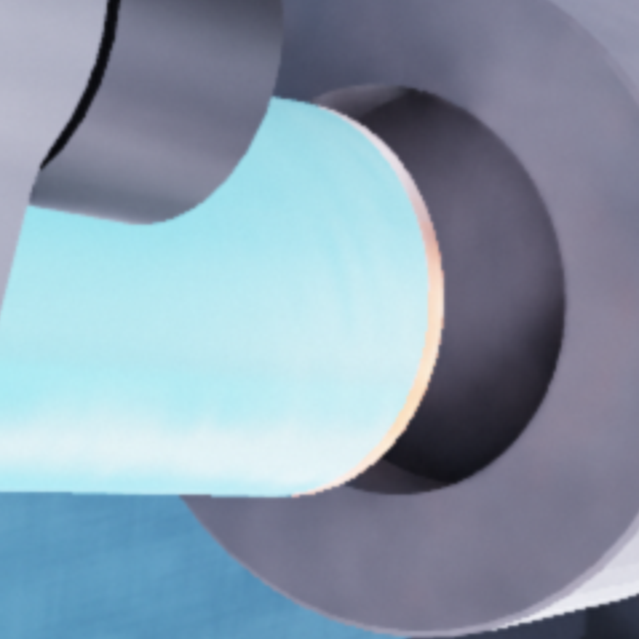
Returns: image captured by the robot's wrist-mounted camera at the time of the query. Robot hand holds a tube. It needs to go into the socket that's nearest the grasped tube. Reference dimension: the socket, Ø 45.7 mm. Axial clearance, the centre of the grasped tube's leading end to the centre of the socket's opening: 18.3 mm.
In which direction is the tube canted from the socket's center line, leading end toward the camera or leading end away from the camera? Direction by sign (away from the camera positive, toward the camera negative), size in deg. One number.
-5
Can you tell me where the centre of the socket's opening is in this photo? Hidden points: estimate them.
(377, 286)
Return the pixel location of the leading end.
(284, 296)
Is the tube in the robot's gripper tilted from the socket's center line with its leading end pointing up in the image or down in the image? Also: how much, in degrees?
5° down
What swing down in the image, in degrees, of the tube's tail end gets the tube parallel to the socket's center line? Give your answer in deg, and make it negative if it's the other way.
5
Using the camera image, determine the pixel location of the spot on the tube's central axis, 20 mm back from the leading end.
(158, 283)
